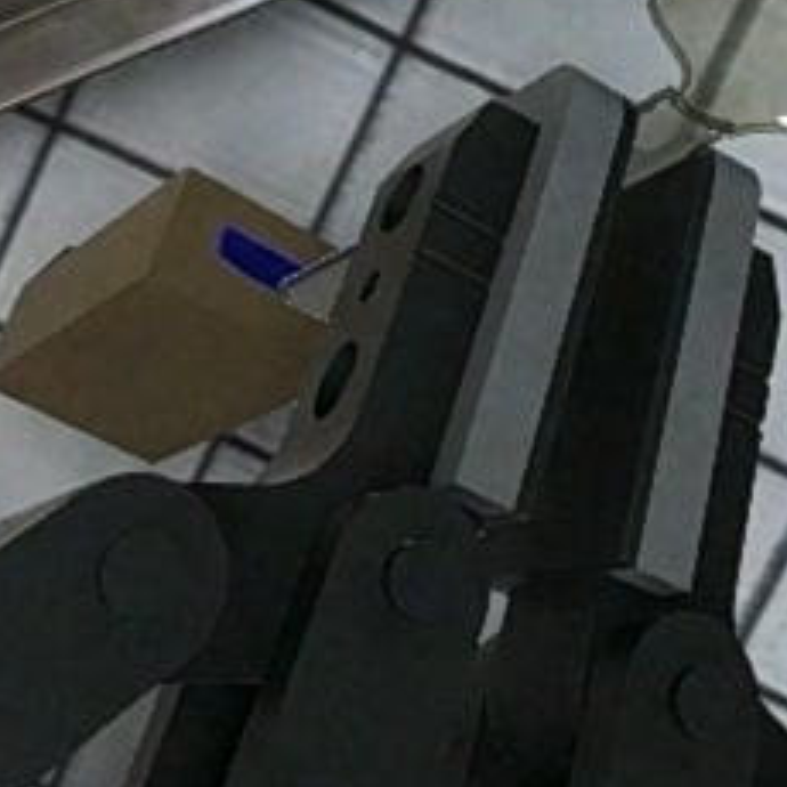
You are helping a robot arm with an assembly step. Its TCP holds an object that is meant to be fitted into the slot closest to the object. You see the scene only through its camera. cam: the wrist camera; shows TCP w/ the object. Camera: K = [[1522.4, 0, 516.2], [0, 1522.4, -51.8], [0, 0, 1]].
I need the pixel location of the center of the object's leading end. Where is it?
[304, 308]

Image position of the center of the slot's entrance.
[264, 265]

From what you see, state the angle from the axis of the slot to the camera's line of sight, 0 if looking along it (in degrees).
33.2

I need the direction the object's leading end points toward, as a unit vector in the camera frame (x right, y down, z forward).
[-0.49, 0.38, 0.78]

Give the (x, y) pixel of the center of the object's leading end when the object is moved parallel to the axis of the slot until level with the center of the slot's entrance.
[275, 323]

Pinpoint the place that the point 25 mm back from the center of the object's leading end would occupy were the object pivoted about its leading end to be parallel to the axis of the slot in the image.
[413, 251]

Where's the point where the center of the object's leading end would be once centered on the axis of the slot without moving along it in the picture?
[292, 249]

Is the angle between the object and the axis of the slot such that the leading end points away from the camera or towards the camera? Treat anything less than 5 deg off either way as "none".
Away

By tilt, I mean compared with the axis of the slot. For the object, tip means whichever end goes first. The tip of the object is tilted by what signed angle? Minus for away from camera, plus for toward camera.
-9.0°

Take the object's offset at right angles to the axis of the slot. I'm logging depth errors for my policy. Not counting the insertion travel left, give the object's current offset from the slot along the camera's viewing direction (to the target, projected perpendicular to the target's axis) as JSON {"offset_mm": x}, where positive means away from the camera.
{"offset_mm": -3}

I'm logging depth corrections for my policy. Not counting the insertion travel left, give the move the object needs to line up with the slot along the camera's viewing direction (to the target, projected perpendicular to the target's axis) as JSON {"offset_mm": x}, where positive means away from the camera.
{"offset_mm": 3}
